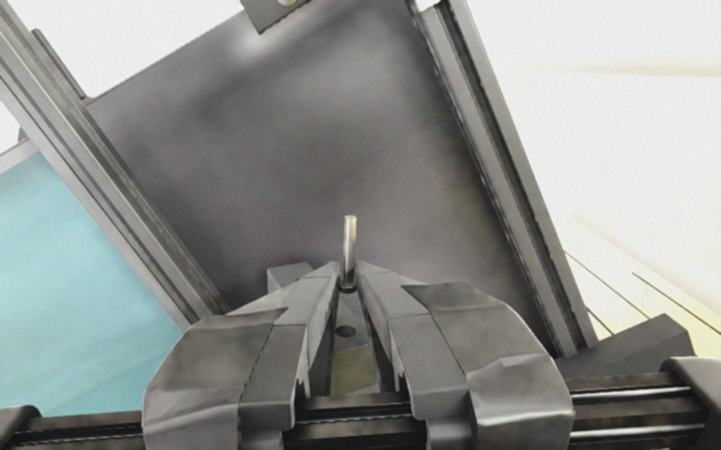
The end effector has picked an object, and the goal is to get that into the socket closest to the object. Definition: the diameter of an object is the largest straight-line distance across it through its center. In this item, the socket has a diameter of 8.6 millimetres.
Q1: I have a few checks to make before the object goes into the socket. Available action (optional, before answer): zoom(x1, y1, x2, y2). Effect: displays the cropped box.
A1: zoom(240, 190, 410, 360)
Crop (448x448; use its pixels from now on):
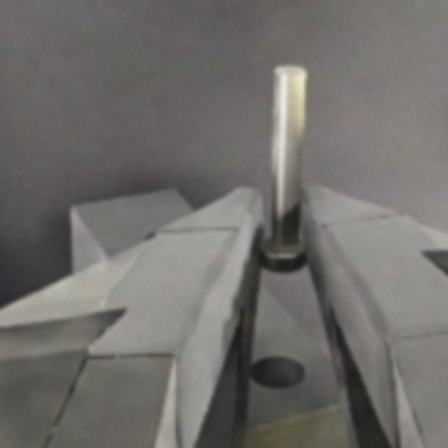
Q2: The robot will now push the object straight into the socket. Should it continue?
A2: No. Shift the object 5.0 mm away from the camera. Then push it straight in.
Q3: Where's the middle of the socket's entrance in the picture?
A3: (277, 372)
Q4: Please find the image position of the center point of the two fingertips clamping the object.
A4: (280, 206)
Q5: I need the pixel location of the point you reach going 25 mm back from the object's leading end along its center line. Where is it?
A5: (287, 96)
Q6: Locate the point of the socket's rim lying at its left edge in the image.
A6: (249, 371)
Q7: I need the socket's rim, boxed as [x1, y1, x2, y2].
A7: [249, 356, 305, 388]
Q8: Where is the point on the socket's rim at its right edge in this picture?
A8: (305, 372)
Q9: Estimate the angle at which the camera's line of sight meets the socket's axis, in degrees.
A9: 57°
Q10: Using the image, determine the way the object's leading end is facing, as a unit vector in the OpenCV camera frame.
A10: [-0.03, 0.95, 0.32]
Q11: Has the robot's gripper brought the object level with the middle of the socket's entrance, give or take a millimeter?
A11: no
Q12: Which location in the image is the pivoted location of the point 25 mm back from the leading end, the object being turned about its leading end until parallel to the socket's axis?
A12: (287, 97)
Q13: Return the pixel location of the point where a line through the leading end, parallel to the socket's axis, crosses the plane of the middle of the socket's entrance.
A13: (278, 391)
